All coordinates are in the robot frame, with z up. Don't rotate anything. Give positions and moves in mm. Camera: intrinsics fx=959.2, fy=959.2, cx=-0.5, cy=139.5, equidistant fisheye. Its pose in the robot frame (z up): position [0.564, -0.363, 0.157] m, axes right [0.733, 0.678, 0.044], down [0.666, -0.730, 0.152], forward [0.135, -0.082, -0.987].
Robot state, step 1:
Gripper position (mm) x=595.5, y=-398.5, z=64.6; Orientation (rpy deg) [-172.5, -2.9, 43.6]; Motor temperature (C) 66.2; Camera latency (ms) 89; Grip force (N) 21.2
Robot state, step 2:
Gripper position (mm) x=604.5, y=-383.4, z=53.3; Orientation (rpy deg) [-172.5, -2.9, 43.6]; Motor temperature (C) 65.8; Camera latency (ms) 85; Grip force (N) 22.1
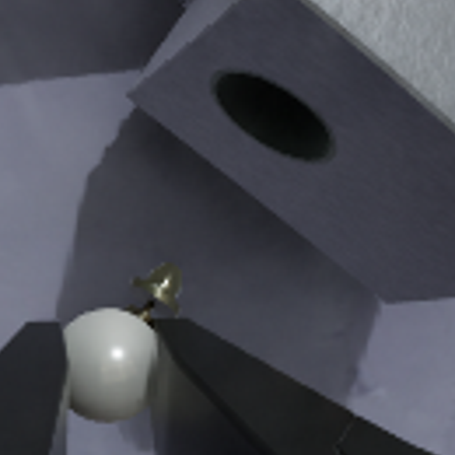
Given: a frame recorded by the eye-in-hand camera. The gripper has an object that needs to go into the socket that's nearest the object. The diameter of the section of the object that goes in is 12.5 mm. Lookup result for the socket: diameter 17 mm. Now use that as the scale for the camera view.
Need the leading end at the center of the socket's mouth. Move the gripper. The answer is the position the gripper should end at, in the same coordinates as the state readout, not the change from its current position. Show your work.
Now at x=604.5, y=-383.4, z=53.3
Move by x=-0.2, y=21.5, z=-10.5
x: 604.5 - 0.2 = 604.3
y: -383.4 + 21.5 = -361.9
z: 53.3 - 10.5 = 42.8
Answer: x=604.3, y=-361.9, z=42.8

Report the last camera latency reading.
85 ms

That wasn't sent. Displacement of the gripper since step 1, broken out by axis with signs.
x=9.0, y=15.1, z=-11.3
